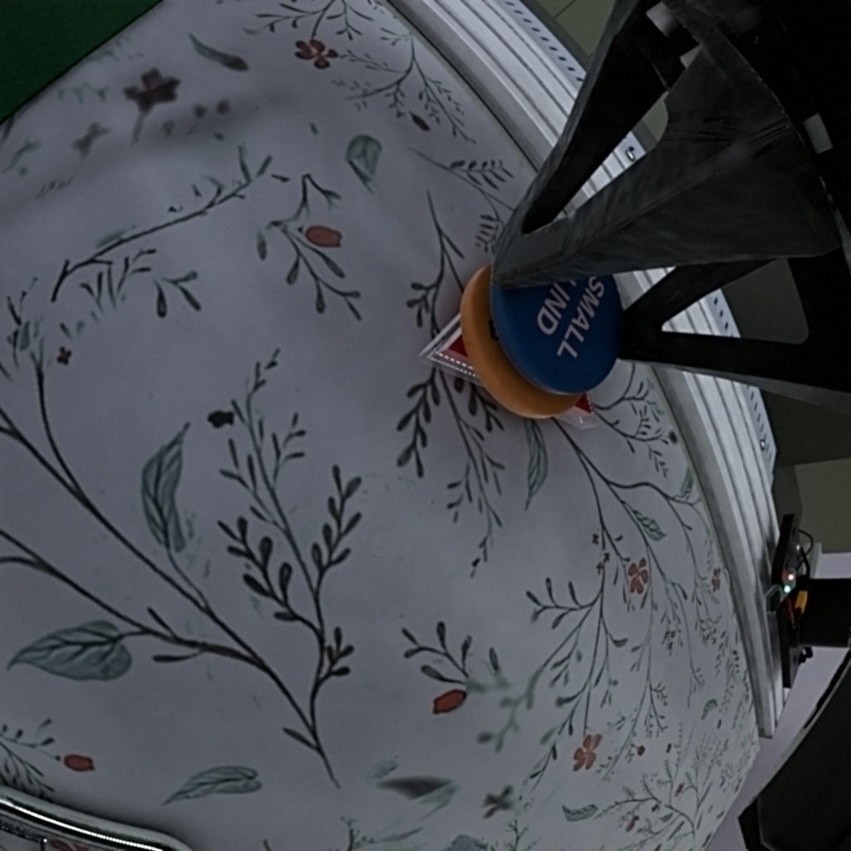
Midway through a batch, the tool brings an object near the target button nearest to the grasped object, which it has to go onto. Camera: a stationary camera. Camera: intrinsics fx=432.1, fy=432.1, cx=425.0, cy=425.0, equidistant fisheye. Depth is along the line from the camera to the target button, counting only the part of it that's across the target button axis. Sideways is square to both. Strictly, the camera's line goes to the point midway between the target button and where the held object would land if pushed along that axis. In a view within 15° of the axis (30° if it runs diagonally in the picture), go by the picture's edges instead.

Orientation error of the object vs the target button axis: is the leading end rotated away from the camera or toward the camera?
Away

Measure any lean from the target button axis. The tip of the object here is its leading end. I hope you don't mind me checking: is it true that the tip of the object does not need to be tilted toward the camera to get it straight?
No

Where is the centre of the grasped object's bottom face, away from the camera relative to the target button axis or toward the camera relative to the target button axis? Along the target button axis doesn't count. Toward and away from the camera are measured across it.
Away

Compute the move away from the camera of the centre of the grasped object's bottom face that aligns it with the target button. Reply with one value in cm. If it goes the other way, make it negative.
-0.35

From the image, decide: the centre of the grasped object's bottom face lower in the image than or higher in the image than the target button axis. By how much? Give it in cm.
Higher, 0.41 cm
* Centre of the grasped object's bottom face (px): [557, 308]
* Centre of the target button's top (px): [539, 332]
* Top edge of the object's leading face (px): [528, 227]
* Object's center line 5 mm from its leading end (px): [570, 305]
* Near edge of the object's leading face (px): [495, 333]
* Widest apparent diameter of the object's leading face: 171 px
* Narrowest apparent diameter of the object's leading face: 116 px
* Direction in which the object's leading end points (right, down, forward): [-0.47, -0.05, 0.88]
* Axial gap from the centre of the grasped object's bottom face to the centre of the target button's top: 0.72 cm
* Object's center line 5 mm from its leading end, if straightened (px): [570, 302]
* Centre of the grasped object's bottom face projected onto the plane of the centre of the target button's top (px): [540, 316]
